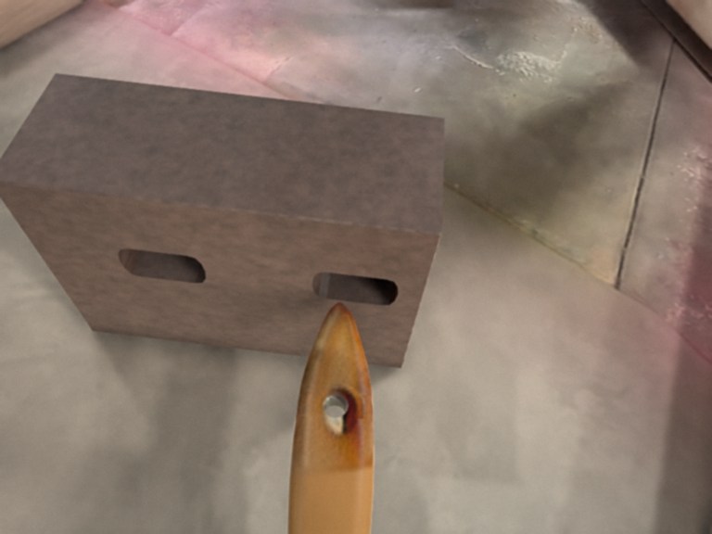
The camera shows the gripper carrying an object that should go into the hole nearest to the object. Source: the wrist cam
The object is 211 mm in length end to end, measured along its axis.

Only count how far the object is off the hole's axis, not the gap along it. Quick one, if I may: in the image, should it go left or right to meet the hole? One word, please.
right
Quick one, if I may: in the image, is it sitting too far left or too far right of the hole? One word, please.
left
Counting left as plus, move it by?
-3.7 mm
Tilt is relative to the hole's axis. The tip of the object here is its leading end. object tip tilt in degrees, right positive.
-4
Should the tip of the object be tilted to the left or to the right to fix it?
The tip should be tilted to the right.
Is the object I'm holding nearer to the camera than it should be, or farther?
It's farther than it should be.
